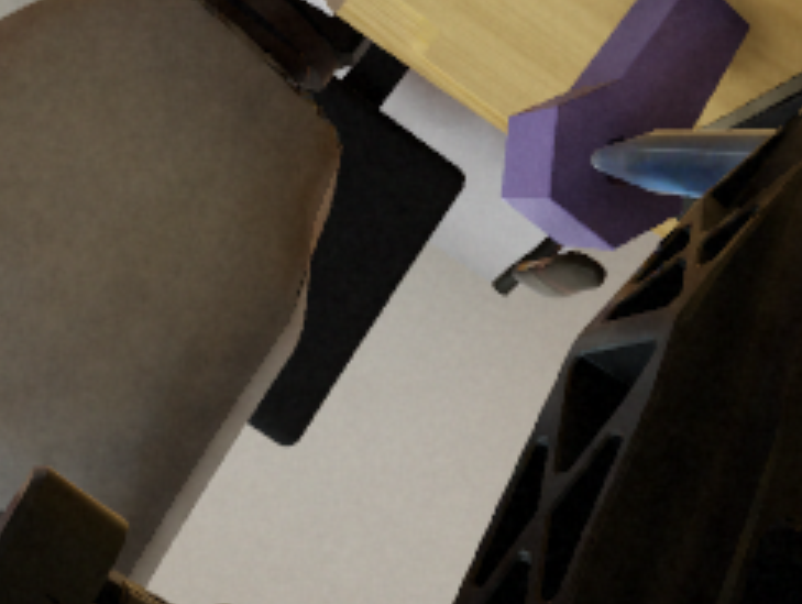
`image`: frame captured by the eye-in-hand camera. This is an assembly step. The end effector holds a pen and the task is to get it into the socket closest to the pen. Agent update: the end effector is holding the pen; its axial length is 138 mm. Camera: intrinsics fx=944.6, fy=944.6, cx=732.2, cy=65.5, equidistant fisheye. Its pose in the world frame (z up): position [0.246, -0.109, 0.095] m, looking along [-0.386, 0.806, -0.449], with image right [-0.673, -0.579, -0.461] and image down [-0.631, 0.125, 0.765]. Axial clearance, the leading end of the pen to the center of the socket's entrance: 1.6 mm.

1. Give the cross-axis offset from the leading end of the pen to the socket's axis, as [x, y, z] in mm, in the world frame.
[-4.2, 0.0, -2.6]

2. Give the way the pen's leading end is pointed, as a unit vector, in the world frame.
[0.00, 1.00, -0.06]

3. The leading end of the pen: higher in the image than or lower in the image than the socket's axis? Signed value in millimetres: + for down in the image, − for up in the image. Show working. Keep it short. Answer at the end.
Leading end at (601, 159), socket at (621, 161)
Gap along the axis ≈ 1.6 mm
Pushed straight in, it lands at (597, 159)
Its miss has a component of 4.0 px up in the image
Scale that way ≈ 5.5 px/mm
Offset = 4.0 / 5.5 = 0.7 mm
Answer: -0.7

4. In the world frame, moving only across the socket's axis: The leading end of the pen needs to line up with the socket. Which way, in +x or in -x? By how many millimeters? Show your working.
Move down in the image ≈ 0.7 mm, along [-0.65, 0.00, 0.76]
Move away from the camera ≈ 4.9 mm, along [-0.76, 0.00, -0.65]
x: 0.7 × -0.65 + 4.9 × -0.76 = -4.2 mm
Answer: -x, 4.2 mm

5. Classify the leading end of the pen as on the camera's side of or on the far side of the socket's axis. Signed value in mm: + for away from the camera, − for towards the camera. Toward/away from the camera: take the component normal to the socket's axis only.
-4.9

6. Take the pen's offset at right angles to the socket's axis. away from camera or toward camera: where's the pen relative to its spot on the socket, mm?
toward camera, 4.9 mm

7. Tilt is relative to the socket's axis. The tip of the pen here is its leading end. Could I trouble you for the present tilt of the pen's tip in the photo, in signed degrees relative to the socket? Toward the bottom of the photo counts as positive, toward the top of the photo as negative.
-3°
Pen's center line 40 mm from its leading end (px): (723, 161)
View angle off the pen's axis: 26 degrees
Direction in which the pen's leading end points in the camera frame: [-0.55, 0.08, 0.83]
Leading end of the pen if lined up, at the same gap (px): (625, 161)
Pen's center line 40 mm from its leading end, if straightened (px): (730, 147)
